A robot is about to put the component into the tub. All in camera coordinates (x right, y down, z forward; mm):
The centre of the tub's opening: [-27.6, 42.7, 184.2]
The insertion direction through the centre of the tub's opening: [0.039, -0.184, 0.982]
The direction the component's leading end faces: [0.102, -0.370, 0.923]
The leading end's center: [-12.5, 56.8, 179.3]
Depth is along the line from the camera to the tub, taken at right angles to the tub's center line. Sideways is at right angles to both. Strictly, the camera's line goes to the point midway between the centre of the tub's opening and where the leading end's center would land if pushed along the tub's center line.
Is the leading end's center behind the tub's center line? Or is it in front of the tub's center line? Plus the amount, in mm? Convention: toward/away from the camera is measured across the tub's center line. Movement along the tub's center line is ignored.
behind, 7.6 mm
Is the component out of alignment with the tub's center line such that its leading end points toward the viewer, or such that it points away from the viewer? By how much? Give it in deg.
toward, 12°
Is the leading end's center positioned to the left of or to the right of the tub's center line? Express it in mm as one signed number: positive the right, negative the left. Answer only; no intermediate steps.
+18.6
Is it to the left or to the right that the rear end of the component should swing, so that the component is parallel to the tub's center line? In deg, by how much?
0°
